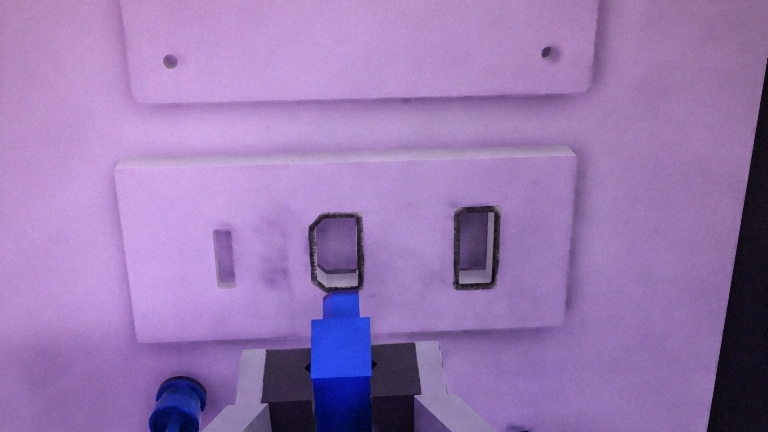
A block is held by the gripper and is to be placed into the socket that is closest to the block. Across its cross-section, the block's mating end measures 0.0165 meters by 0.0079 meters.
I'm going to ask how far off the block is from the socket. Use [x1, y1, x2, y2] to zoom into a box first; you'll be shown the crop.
[210, 102, 540, 432]
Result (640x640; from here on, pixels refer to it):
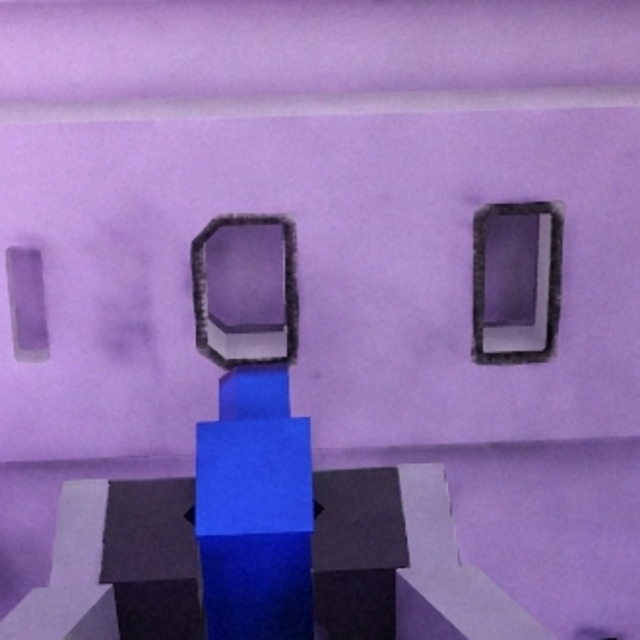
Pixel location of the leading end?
x=255, y=413
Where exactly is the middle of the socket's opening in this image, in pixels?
x=245, y=294
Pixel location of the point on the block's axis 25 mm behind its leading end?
x=259, y=591
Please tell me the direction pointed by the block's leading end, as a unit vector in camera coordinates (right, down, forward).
[-0.05, -0.65, 0.76]
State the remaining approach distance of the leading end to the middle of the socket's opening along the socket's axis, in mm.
33.0 mm
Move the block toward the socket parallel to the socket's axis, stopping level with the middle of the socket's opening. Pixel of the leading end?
x=250, y=295
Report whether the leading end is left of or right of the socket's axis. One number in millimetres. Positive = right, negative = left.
+0.7
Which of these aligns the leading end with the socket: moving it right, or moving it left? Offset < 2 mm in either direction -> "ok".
ok
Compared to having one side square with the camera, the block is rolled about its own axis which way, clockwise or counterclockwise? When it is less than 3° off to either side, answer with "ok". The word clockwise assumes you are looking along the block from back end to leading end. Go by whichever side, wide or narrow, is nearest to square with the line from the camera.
ok
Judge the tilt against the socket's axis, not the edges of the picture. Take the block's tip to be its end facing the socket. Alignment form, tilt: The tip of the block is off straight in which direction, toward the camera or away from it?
The tip is off straight by 18° toward the camera.
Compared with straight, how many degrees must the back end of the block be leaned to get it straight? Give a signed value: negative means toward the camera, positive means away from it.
-18°
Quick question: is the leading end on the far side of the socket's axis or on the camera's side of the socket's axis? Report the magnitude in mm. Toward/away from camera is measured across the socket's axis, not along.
far side, 0.2 mm
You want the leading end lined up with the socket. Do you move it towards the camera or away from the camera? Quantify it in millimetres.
towards, 0.2 mm
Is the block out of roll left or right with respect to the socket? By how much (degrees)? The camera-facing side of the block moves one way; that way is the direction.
left, 1°
